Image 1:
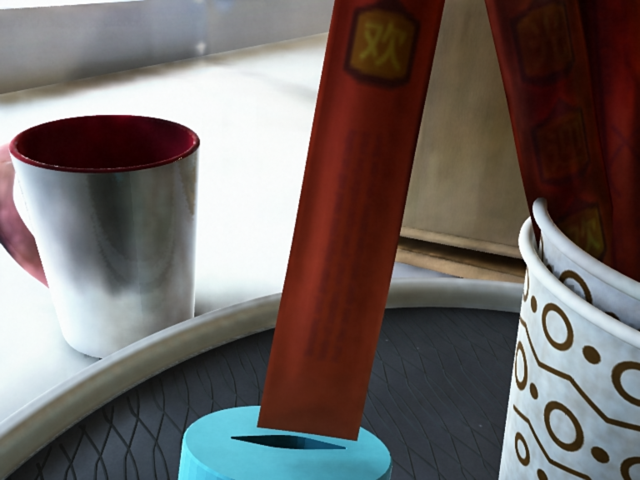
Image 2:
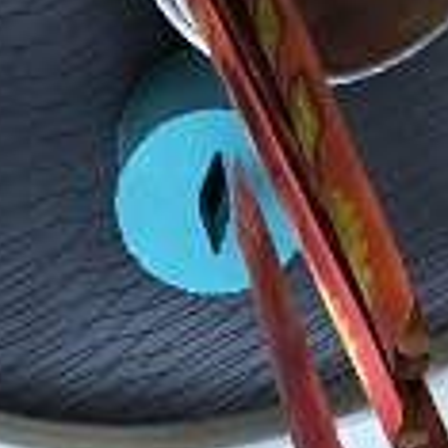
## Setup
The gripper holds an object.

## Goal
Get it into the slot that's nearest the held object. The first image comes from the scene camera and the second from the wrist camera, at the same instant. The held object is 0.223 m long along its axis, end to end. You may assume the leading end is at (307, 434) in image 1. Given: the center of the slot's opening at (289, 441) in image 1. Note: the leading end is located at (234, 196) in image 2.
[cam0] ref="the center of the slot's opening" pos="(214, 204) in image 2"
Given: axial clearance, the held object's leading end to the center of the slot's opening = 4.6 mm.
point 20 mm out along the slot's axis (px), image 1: (298, 366)
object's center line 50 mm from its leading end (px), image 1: (344, 239)
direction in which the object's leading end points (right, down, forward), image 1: [-0.18, 0.98, 0.08]
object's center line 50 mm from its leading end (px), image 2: (254, 257)
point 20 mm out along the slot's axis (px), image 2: (217, 231)
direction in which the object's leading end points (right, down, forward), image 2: [-0.01, -0.48, 0.88]
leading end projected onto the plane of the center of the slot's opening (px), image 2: (234, 190)
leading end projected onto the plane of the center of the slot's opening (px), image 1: (305, 451)

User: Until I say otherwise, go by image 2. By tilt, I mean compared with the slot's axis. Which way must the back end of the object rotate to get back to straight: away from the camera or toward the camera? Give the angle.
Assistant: Away from the camera, 2.8°

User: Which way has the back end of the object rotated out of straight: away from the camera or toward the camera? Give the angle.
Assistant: Toward the camera, 2.8°

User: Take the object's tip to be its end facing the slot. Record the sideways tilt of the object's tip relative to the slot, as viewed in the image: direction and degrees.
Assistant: Left, 2.8°

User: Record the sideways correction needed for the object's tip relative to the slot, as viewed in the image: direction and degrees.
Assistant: Right, 2.8°

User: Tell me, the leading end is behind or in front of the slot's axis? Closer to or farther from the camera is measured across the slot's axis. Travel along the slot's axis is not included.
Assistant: in front

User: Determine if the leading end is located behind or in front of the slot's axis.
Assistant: in front

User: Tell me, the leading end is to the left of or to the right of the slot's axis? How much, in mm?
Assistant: right, 6 mm

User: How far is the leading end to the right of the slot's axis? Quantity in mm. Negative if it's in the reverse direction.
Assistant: 6

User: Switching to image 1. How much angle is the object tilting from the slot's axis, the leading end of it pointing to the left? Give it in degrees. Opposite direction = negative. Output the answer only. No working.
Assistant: 3.4

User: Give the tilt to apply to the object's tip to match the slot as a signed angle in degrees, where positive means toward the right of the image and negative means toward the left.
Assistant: +3.4°
